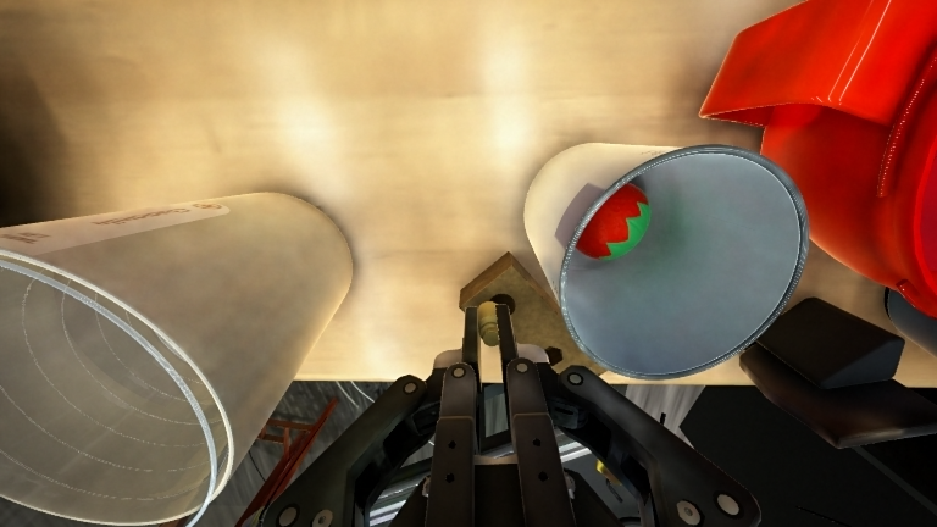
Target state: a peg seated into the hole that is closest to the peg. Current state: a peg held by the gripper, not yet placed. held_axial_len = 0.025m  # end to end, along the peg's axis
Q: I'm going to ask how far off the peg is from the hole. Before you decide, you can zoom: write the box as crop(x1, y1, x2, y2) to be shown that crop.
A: crop(420, 250, 550, 380)
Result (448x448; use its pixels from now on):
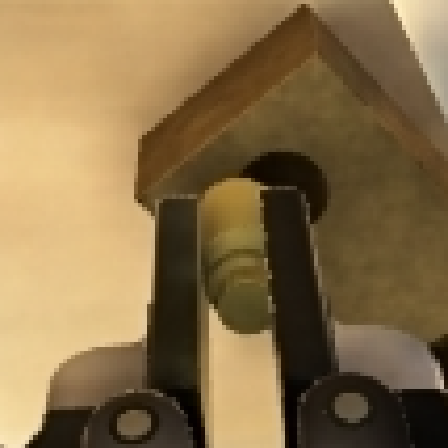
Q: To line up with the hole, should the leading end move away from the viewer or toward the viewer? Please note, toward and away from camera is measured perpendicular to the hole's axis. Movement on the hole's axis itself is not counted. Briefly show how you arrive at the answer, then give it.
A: Leading end at x=238, y=214, hole at x=282, y=193
Gap along the axis ≈ 8.2 mm
Pushed straight in, it lands at x=237, y=188
Its miss has a component of 9.8 px toward the viewer
Scale that way ≈ 5.42 px/mm
Offset = 9.8 / 5.42 = 1.8 mm
=> away
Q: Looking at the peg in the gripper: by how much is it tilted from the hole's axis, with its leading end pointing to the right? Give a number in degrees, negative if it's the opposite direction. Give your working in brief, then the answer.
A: Leading end at x=238, y=214
20 mm back along its center line: x=243, y=285
If it were straight, that would be at x=244, y=289
The difference has a component of 0.8 px to the left
At about 7.19 px/mm, that's 0.8 / 7.19 = 0.1 mm
Its rear end leans asin(0.1 / 20) = 0° that way
=> 0
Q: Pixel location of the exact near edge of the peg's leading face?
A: x=234, y=175
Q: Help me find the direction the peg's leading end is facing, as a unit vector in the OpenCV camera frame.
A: [0.03, -0.34, 0.94]
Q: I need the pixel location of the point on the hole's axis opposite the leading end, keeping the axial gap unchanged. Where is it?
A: x=286, y=220
